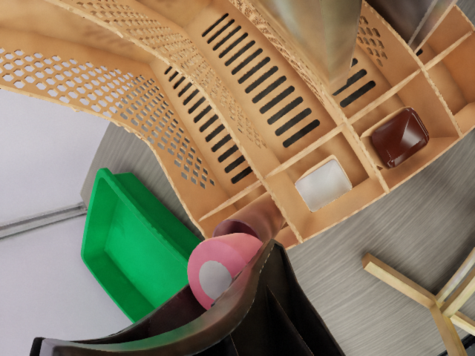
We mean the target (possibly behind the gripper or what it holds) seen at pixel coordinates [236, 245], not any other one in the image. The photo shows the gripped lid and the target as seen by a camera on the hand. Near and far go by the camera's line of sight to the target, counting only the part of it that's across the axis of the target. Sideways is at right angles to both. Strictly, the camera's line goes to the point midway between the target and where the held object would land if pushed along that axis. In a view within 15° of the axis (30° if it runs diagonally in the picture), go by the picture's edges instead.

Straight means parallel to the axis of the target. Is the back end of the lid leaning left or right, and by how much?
Left, 15°

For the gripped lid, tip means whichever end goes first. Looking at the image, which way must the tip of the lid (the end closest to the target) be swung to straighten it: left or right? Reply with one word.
left

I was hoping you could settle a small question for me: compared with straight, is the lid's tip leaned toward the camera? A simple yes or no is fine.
No

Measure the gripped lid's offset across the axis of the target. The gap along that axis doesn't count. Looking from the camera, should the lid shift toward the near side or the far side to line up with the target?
Far side

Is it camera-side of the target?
Yes.

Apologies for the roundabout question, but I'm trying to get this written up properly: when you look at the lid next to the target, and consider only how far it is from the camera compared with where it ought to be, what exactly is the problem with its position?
It's too close to the camera

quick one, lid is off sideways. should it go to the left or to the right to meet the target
to the left

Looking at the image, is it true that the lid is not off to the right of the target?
No

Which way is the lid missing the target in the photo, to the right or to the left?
It's missing it to the right.
